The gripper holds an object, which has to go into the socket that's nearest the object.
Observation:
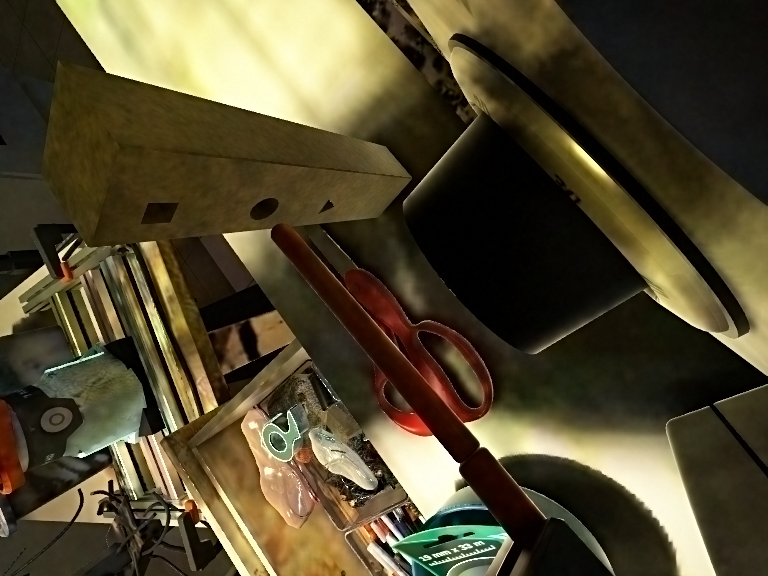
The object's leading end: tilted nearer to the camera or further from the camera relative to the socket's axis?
Further
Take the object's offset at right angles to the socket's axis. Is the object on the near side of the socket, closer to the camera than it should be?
No
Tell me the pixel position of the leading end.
(279,230)
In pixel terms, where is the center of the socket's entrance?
(264,209)
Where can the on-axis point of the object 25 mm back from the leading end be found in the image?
(314,272)
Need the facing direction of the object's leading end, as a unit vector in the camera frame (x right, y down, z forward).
[-0.63, -0.69, 0.36]
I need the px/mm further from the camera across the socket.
1.4
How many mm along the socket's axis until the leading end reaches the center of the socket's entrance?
8 mm
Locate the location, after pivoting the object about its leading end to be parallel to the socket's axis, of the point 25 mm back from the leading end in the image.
(316,279)
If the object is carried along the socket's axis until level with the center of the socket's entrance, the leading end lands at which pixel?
(266,214)
